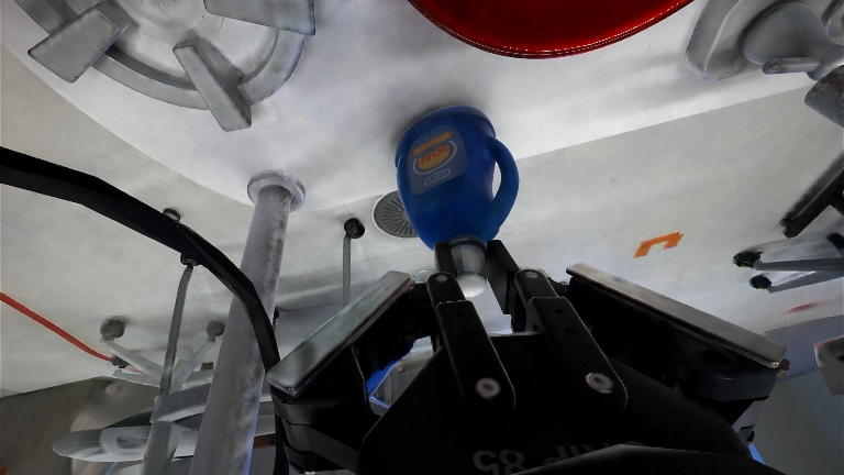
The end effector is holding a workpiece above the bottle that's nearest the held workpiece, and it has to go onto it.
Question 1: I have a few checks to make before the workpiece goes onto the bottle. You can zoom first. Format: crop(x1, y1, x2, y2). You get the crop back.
crop(400, 220, 520, 340)
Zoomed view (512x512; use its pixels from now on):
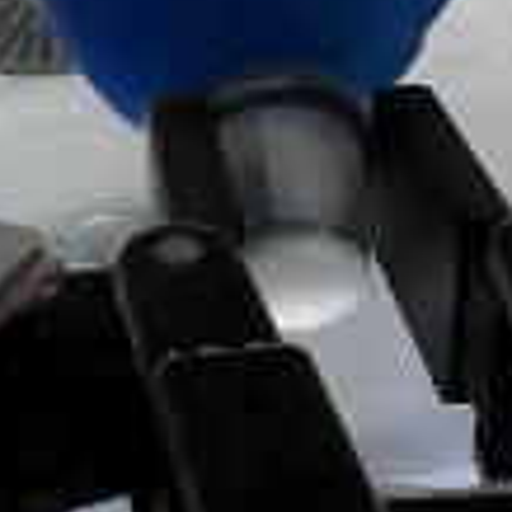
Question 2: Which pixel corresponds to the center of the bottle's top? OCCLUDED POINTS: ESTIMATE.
[267, 109]
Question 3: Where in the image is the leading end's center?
[273, 138]
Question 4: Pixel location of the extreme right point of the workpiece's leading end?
[375, 121]
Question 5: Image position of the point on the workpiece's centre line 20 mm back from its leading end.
[288, 256]
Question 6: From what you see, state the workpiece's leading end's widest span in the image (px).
204 px
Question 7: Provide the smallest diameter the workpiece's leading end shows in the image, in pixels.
144 px
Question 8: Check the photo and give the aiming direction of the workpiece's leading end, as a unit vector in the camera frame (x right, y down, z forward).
[0.01, -0.67, 0.75]
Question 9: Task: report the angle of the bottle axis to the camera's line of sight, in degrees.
56°
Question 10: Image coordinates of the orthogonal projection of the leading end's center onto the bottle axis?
[274, 140]
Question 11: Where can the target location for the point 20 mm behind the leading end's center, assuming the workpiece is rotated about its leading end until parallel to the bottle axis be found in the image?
[304, 274]
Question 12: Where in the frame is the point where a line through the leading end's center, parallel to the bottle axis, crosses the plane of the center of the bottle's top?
[266, 107]
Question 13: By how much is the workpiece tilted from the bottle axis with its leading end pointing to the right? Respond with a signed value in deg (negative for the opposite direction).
4
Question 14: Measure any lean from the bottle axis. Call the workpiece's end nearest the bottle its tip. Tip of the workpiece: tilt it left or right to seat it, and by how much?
Left by 4°
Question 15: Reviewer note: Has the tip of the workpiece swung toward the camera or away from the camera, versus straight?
The tip has swung 12° away from the camera.
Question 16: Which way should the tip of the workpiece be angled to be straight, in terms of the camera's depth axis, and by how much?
Toward the camera, 12°
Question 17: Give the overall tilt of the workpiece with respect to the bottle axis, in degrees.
13°
